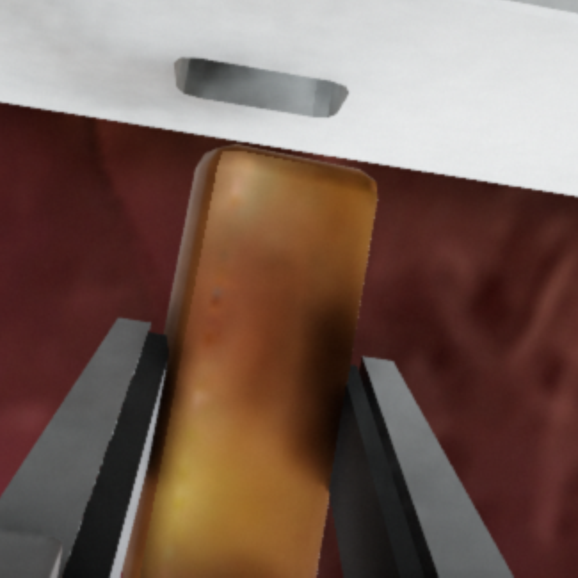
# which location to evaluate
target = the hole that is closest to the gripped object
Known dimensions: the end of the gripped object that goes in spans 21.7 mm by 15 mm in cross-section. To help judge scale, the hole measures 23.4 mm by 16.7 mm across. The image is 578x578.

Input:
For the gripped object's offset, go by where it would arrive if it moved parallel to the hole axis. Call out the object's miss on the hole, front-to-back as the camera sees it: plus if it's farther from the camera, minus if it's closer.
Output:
-6 mm

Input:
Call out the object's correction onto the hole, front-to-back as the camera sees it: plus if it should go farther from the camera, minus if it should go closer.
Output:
+6 mm

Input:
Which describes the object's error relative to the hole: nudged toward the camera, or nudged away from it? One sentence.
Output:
It's nudged toward the camera.

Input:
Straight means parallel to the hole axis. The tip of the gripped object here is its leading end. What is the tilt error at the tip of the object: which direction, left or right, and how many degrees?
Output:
Right, 2°

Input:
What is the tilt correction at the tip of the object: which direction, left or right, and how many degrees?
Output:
Left, 2°

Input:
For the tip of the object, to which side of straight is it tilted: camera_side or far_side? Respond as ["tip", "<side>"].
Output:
["tip", "camera_side"]

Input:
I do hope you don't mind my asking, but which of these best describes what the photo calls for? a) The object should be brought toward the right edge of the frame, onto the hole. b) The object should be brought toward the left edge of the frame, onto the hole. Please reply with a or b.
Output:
b

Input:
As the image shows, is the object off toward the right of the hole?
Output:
Yes

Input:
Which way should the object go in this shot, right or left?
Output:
It should go left.
